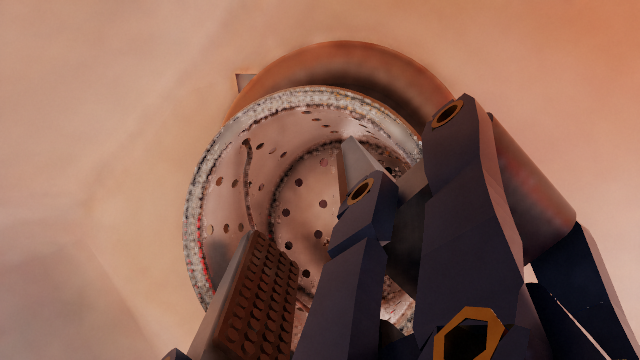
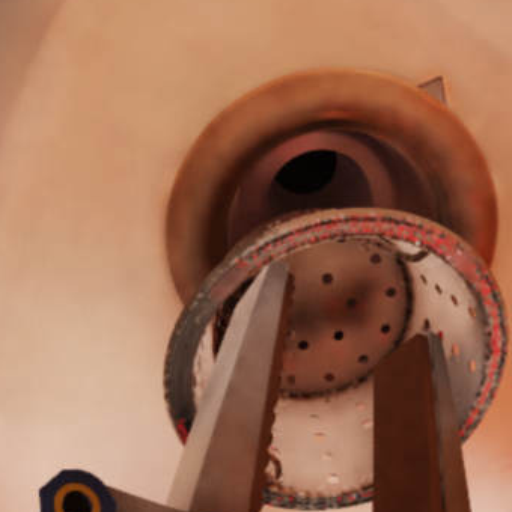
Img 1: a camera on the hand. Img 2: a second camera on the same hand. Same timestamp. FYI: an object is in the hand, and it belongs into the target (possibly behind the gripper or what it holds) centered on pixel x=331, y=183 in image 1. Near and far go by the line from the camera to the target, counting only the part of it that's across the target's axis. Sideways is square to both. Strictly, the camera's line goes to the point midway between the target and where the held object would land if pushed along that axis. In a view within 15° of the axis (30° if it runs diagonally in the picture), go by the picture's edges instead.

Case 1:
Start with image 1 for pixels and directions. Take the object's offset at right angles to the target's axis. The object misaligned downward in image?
Yes
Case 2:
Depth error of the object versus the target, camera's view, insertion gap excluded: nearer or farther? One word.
nearer
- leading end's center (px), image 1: (346, 223)
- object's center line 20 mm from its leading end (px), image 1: (328, 225)
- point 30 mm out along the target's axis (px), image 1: (305, 188)
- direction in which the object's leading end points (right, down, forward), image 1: [0.35, 0.06, 0.94]
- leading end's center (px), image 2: (314, 312)
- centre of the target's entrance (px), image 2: (341, 249)
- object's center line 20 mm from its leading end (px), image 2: (329, 344)
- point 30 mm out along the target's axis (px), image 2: (358, 290)
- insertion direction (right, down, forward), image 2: [-0.13, -0.36, 0.92]
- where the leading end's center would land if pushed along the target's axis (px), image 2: (310, 290)
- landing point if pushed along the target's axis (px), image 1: (356, 218)
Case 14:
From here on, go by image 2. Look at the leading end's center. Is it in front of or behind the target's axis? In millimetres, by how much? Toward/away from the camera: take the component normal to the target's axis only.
10.9 mm behind
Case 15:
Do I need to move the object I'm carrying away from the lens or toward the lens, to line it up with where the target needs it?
I need to move it toward the lens.
